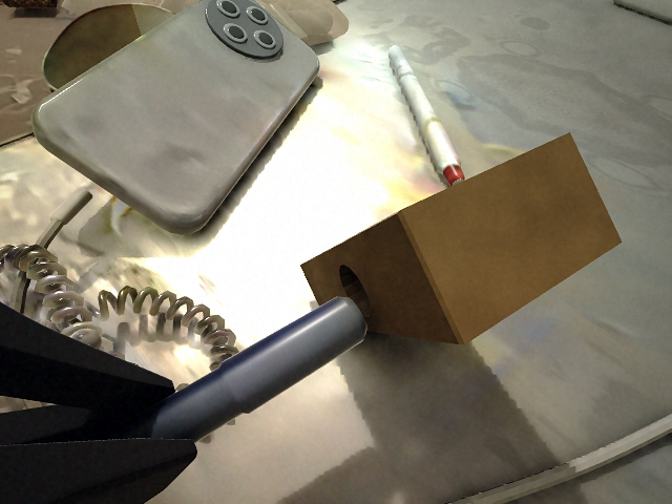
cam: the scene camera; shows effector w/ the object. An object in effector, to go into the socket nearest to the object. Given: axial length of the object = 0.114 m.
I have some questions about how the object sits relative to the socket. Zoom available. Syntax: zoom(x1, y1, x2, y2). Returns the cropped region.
zoom(120, 190, 410, 480)
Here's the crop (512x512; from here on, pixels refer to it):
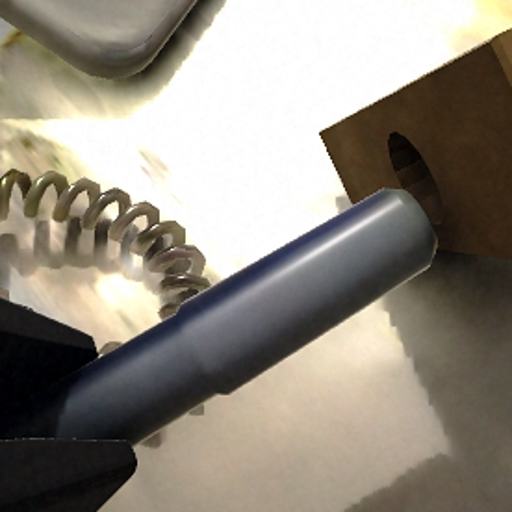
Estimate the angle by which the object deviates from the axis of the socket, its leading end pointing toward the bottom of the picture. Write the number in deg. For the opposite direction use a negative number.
-2
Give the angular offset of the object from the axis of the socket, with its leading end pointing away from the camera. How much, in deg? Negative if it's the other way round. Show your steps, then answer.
Leading end at (419,219)
50 mm back along its center line: (90,417)
If it were straight, that would be at (78,405)
The difference has a component of 5.3 px further from the camera
At about 1.94 px/mm, that's 5.3 / 1.94 = 2.7 mm
Its rear end leans asin(2.7 / 50) = 3° that way, so its leading end points nearer to the camera
So: -3
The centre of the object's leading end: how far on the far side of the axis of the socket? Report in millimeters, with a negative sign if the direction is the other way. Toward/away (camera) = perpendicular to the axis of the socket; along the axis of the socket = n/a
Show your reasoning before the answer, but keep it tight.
Leading end at (419,219), socket at (414,178)
Gap along the axis ≈ 2.5 mm
Pushed straight in, it lands at (433,211)
Its miss has a component of 1.4 px nearer to the camera
Scale that way ≈ 2.19 px/mm
Offset = 1.4 / 2.19 = 0.6 mm
So: -0.6
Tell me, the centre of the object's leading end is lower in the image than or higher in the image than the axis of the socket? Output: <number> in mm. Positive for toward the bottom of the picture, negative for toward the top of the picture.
5.6
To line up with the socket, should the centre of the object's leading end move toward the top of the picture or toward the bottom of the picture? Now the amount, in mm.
up, 5.6 mm
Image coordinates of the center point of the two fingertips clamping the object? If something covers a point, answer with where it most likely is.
(90,426)
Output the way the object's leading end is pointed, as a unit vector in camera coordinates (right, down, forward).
[0.85, -0.45, 0.28]
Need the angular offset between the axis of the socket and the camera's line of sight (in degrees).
71°
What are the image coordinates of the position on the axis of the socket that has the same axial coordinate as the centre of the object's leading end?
(400,186)
